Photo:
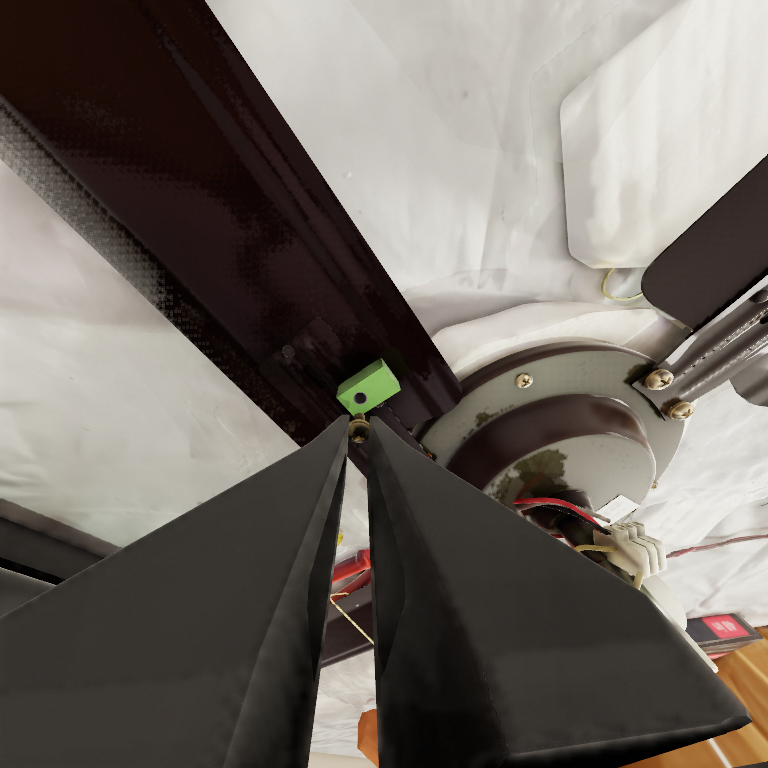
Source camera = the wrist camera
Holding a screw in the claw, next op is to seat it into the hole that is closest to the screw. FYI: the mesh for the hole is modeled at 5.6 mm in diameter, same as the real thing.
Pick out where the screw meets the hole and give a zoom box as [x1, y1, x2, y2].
[310, 360, 410, 460]
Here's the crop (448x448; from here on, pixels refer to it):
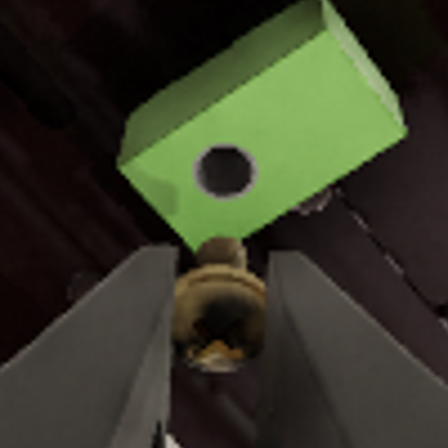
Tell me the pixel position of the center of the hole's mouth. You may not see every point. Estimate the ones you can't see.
(225, 172)
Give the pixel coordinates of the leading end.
(221, 253)
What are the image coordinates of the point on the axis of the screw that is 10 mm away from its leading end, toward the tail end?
(218, 318)
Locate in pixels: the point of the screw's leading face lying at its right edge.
(247, 254)
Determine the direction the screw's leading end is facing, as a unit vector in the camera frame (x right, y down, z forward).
[-0.07, -0.45, 0.89]
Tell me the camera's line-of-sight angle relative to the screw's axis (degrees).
35
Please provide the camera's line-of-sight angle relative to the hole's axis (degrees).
29
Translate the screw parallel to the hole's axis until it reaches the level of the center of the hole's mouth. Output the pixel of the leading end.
(223, 216)
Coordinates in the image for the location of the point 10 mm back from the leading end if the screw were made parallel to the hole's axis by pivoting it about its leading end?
(218, 316)
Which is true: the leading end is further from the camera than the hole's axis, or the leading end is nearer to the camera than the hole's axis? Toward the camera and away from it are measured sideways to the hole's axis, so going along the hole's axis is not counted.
further
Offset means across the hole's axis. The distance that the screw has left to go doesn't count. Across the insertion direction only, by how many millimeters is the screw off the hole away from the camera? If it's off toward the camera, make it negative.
+5 mm
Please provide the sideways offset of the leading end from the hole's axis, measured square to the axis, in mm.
5
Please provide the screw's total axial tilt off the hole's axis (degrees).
1
